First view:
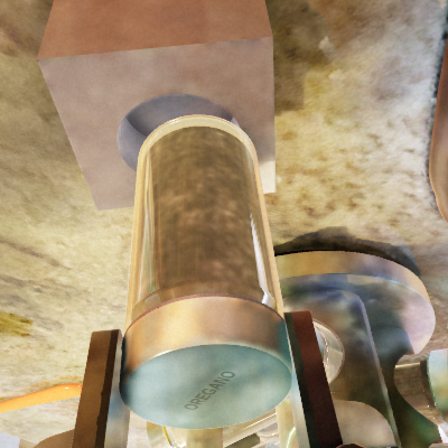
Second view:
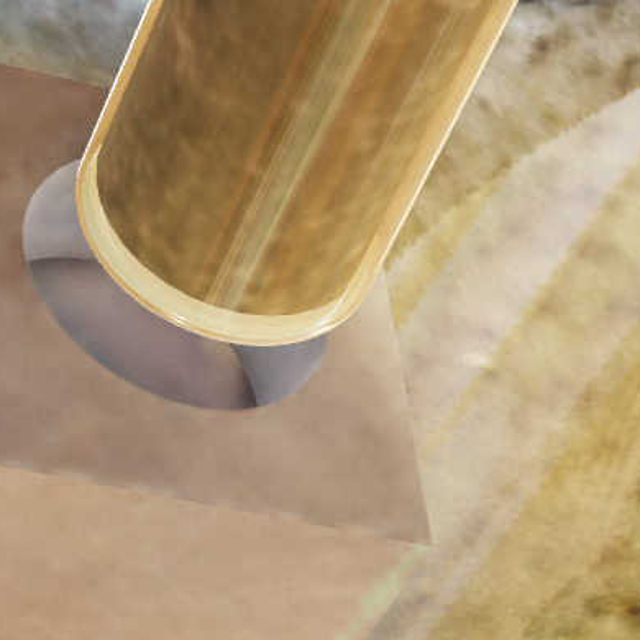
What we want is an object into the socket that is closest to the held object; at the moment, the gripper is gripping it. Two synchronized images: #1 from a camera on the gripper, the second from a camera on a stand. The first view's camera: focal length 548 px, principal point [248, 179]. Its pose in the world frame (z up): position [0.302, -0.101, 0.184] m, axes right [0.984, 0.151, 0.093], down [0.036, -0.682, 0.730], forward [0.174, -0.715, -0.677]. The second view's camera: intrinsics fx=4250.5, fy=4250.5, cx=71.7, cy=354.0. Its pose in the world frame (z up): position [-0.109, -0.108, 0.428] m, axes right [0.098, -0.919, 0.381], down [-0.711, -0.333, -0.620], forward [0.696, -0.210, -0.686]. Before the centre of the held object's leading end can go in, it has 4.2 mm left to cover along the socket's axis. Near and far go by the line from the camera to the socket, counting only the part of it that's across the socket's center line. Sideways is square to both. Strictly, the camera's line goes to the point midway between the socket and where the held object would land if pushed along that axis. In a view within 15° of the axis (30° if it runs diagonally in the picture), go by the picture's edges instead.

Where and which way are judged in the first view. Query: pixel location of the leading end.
[198, 159]
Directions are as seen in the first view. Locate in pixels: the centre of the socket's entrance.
[180, 143]
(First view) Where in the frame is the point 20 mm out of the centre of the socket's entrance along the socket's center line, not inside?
[180, 182]
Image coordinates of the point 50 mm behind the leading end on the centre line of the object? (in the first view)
[202, 262]
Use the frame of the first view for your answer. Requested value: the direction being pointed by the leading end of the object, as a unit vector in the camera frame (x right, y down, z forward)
[-0.10, -0.66, 0.75]
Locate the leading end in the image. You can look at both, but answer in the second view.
[220, 235]
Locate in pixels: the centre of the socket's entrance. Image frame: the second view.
[176, 278]
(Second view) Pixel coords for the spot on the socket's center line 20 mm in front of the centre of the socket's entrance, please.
[235, 185]
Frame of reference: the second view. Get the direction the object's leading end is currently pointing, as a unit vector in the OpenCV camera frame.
[-0.29, 0.64, 0.71]
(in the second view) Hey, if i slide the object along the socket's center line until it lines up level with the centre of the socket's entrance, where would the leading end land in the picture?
[208, 254]
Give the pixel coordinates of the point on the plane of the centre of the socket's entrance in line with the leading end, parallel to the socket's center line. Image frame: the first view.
[197, 151]
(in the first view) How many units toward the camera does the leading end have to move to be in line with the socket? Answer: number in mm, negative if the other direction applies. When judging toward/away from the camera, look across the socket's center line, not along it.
5
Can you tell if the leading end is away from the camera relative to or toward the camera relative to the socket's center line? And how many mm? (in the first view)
away, 5 mm
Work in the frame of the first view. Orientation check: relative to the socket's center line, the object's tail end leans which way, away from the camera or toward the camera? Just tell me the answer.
toward
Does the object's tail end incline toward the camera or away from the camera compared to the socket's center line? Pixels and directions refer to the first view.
toward
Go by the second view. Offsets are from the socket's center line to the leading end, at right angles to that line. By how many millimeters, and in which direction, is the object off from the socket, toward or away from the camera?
8 mm away from the camera
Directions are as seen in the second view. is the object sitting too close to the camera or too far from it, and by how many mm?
too far from the camera, 8 mm
